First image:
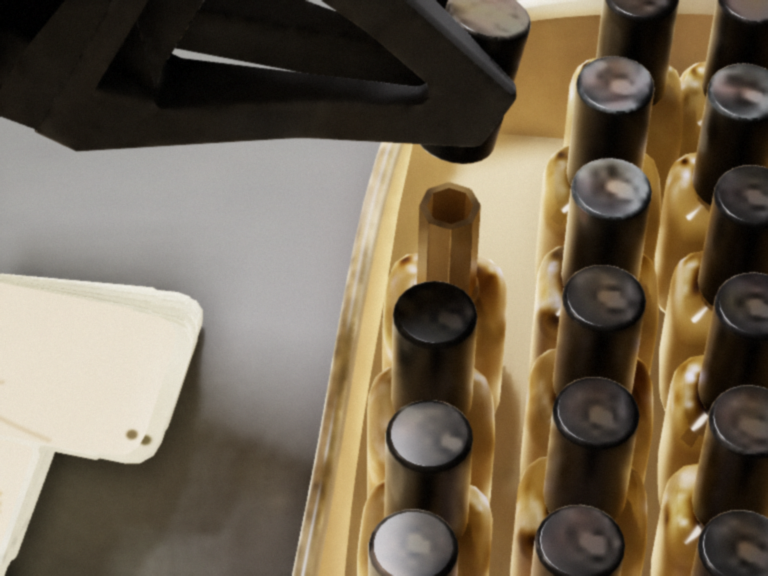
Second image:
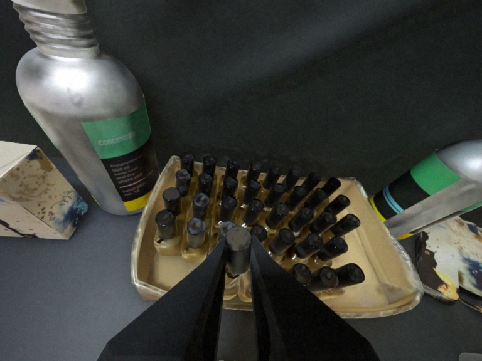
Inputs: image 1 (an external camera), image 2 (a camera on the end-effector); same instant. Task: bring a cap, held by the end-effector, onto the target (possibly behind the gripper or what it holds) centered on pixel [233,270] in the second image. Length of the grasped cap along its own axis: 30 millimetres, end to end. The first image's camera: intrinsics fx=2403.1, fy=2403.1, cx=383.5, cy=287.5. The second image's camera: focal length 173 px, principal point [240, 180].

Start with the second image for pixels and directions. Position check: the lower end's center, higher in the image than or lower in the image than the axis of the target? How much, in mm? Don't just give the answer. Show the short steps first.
Lower end at [238, 262], target at [233, 270]
Gap along the axis ≈ 19.9 mm
Pushed straight on, it lands at [233, 270]
Its miss has a component of 0.0 px toward the top of the picture
Scale that way ≈ 1.46 px/mm
Offset = 0.0 / 1.46 = 0.0 mm
Answer: 0.0 mm

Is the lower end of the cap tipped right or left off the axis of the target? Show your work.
Lower end at [238, 262]
20 mm back along its center line: [238, 246]
If it were straight, that would be at [245, 252]
The difference has a component of 7.1 px left
At about 1.67 px/mm, that's 7.1 / 1.67 = 4.3 mm
Its rear end leans asin(4.3 / 20) = 12° that way, so its lower end points right
Answer: right

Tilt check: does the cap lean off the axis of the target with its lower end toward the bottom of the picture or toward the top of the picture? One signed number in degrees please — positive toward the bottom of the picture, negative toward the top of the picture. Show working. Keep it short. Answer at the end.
Lower end at [238, 262]
20 mm back along its center line: [238, 246]
If it were straight, that would be at [245, 252]
The difference has a component of 6.3 px toward the top of the picture
At about 1.74 px/mm, that's 6.3 / 1.74 = 3.6 mm
Its rear end leans asin(3.6 / 20) = 10° that way, so its lower end points toward the bottom of the picture
Answer: 10
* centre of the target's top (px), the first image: [450, 205]
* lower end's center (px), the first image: [453, 139]
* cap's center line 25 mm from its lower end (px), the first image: [483, 32]
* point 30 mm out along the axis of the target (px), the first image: [454, 103]
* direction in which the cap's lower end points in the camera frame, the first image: [-0.20, 0.73, 0.65]
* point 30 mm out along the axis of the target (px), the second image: [241, 258]
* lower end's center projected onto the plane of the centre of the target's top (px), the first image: [450, 206]

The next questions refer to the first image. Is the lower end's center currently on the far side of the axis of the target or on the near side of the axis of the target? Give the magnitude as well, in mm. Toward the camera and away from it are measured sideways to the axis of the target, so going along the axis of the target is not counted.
near side, 0.1 mm
